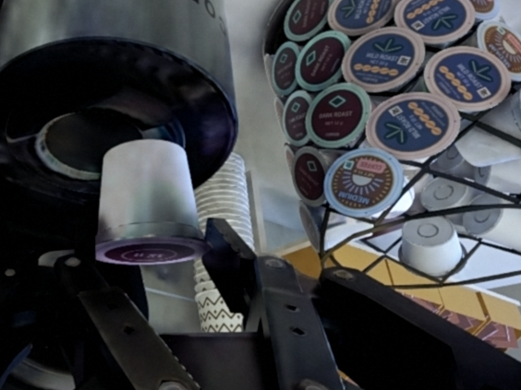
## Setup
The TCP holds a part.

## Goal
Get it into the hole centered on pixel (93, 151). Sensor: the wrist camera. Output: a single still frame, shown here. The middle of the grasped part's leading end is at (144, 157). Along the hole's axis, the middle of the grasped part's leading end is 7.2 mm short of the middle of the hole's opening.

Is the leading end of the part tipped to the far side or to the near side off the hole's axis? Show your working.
If it were straight, the part would be seen about 54° from end-on
It's seen about 64° from end-on
Its rear end leans 64 - 54 = 10° to the far side, so its leading end points to the near side
So: near side
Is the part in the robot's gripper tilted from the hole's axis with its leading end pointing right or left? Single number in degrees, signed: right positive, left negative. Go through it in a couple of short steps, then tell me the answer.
Leading end at (144, 157)
30 mm back along its center line: (147, 220)
If it were straight, that would be at (142, 216)
The difference has a component of 6.2 px right
At about 2.39 px/mm, that's 6.2 / 2.39 = 2.6 mm
Its rear end leans asin(2.6 / 30) = 5° that way, so its leading end points left
So: -5
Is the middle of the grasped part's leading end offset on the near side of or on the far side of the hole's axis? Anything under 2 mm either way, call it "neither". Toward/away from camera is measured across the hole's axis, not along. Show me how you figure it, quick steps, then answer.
Leading end at (144, 157), hole at (93, 151)
Gap along the axis ≈ 7.2 mm
Pushed straight in, it lands at (144, 144)
Its miss has a component of 9.1 px to the near side
Scale that way ≈ 1.28 px/mm
Offset = 9.1 / 1.28 = 7.1 mm
So: near side
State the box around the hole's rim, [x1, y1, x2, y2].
[37, 112, 150, 181]
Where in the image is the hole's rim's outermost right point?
(151, 154)
